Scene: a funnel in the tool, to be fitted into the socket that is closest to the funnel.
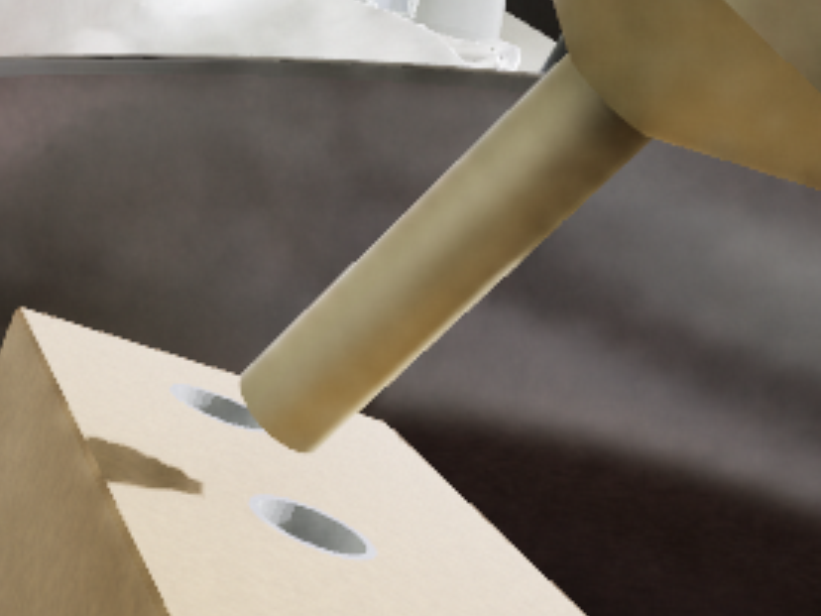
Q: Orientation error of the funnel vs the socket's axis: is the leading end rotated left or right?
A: left
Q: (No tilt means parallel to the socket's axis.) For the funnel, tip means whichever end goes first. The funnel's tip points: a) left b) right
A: a
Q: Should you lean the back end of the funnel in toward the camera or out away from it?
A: away
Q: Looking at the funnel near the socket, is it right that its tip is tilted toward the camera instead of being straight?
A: No
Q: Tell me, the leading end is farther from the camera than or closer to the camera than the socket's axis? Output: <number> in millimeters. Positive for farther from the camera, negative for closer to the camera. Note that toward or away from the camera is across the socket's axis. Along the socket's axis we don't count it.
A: 1
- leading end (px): [280, 410]
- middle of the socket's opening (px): [312, 526]
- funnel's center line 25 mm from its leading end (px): [465, 234]
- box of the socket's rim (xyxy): [258, 499, 366, 555]
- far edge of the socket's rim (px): [317, 511]
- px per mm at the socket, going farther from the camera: 3.0
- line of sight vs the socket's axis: 74°
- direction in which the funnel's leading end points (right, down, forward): [-0.64, 0.66, 0.39]
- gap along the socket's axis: 9 mm
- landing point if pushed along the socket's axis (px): [245, 495]
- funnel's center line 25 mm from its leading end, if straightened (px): [381, 163]
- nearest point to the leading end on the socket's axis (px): [348, 440]
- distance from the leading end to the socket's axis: 7 mm
